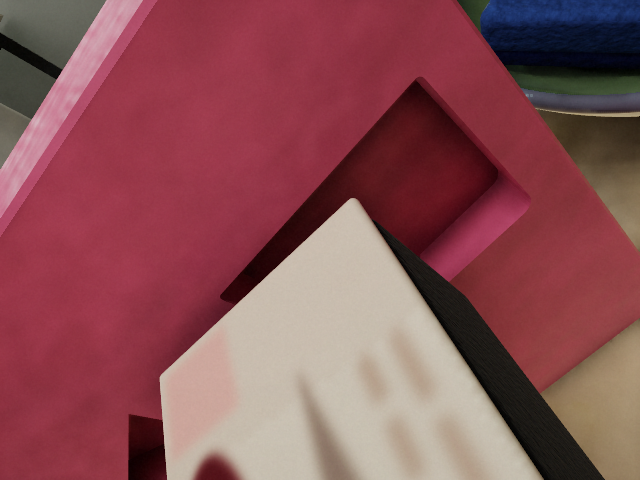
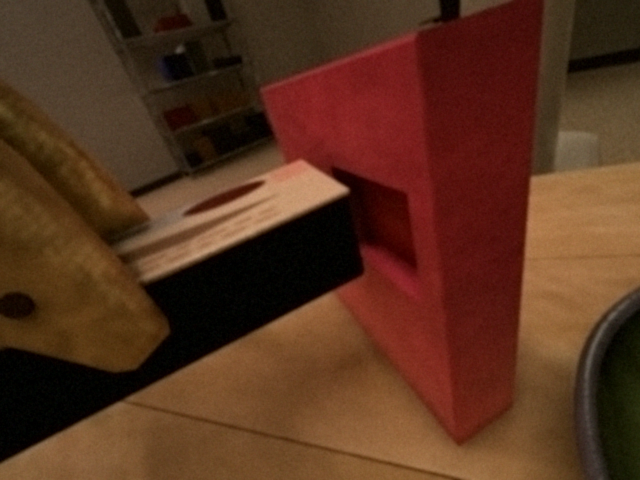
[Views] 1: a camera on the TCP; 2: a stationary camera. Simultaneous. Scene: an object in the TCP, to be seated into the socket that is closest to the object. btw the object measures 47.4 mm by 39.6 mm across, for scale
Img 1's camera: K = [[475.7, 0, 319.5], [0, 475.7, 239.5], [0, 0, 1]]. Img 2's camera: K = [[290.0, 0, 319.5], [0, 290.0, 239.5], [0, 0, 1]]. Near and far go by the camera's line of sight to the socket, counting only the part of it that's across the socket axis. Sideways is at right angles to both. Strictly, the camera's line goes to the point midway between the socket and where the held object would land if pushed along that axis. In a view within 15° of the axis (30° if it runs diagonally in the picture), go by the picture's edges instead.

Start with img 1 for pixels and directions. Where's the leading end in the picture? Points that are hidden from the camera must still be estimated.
(321, 329)

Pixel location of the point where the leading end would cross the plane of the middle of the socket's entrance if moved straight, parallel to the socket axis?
(309, 302)

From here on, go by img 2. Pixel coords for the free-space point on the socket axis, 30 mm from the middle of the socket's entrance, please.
(303, 262)

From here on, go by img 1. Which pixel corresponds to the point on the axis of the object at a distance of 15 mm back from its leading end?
(349, 396)

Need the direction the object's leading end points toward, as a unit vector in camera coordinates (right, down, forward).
[-0.31, -0.61, 0.73]

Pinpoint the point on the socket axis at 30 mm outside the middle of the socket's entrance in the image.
(471, 369)

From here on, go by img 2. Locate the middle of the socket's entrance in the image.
(372, 228)

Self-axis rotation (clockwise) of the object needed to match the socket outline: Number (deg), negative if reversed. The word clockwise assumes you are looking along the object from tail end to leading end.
-4

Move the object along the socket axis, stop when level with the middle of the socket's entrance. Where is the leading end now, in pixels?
(347, 206)

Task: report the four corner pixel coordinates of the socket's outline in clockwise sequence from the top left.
(330, 165), (406, 192), (423, 306), (353, 248)

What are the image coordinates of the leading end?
(333, 212)

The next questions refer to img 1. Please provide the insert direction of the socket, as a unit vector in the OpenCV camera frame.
[-0.31, -0.60, 0.74]

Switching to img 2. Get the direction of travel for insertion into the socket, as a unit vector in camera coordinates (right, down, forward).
[0.88, -0.42, 0.21]

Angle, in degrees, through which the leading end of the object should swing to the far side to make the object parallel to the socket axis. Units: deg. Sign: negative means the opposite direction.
1

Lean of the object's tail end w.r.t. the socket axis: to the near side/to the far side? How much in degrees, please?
Far side, 1 degree

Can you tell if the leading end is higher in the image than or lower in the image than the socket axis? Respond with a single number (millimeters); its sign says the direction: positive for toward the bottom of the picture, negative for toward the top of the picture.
-13

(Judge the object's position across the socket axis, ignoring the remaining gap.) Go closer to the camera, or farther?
Closer.

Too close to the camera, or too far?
Too far.

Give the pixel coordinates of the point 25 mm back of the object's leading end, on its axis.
(280, 237)

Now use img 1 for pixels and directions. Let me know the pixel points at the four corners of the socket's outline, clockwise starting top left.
(419, 73), (537, 201), (367, 356), (217, 298)

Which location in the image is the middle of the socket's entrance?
(387, 246)

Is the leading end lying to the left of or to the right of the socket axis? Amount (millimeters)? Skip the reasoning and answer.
Left, 19 mm

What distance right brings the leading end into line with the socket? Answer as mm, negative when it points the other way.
19
